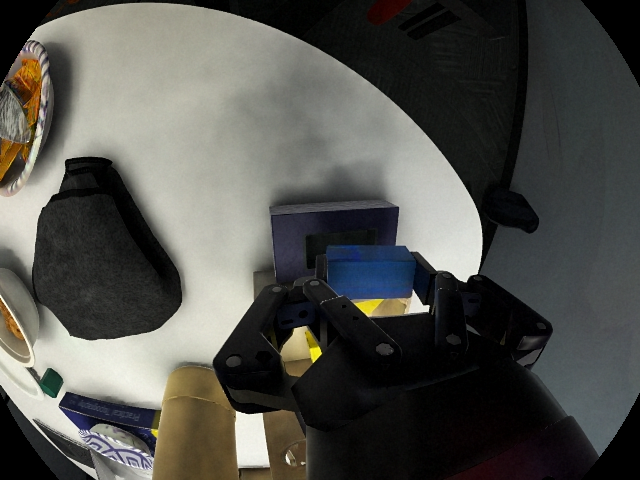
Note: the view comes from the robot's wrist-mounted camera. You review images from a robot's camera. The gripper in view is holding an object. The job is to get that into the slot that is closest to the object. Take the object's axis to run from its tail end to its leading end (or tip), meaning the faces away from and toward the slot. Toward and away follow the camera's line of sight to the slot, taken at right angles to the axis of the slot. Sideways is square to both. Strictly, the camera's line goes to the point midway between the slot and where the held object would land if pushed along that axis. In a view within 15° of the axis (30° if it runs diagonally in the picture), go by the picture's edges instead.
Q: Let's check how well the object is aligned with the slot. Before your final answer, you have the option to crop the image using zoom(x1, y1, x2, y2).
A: zoom(260, 180, 410, 330)
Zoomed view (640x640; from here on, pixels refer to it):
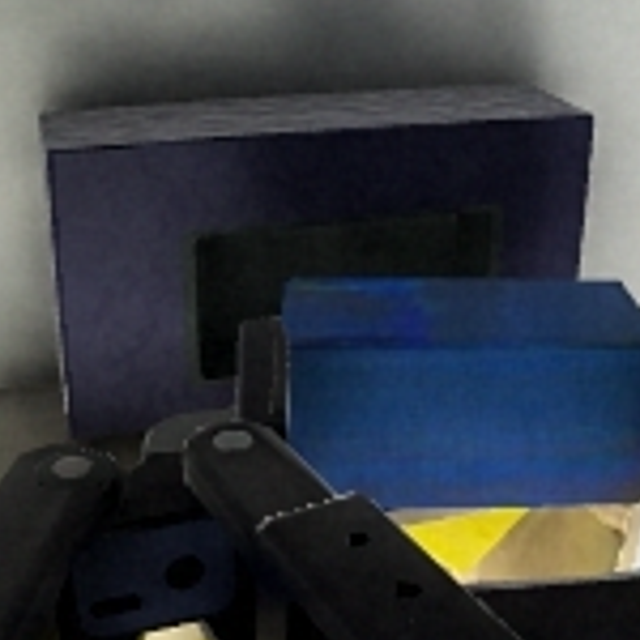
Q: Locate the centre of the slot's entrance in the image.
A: (349, 294)
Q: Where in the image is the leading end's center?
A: (454, 354)
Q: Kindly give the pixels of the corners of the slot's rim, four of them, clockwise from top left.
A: (194, 237), (494, 210), (482, 344), (198, 381)
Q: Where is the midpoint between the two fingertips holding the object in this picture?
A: (455, 353)
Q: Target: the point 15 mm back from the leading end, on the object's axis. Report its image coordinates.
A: (465, 394)
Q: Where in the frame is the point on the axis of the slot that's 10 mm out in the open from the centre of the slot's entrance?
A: (366, 316)
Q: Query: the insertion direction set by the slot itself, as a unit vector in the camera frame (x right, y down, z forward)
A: [-0.24, -0.36, 0.90]
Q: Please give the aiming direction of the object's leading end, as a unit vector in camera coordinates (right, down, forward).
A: [0.06, -0.34, 0.94]
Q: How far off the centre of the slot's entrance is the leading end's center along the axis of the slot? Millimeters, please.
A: 27 mm
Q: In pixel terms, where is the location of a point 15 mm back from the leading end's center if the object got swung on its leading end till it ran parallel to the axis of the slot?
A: (491, 394)
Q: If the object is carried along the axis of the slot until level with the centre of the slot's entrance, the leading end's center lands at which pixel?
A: (400, 295)
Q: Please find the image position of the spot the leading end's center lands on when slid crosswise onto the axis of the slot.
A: (398, 355)
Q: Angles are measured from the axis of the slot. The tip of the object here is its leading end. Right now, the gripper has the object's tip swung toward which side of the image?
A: Right
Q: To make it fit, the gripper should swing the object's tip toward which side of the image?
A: Left
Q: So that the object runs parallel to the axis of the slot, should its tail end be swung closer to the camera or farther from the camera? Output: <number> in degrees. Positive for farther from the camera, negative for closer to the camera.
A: +13
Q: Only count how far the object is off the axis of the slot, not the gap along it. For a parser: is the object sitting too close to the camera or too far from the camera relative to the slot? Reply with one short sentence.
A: It is too far from the camera.
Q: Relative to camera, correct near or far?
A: Near
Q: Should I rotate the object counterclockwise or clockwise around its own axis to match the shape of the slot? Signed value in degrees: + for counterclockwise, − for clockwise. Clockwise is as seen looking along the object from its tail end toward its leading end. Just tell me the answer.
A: 0
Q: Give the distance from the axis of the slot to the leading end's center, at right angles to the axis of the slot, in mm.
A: 11
